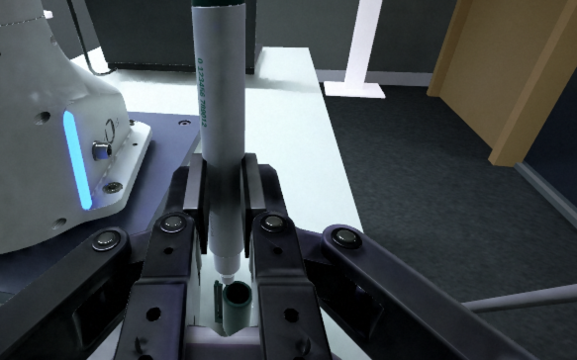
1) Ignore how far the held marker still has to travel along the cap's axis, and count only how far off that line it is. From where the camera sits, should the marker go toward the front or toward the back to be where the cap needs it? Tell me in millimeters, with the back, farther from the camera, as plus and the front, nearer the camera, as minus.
+7 mm
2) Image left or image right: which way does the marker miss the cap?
Image left
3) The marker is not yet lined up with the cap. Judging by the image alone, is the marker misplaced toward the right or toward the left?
Toward the left
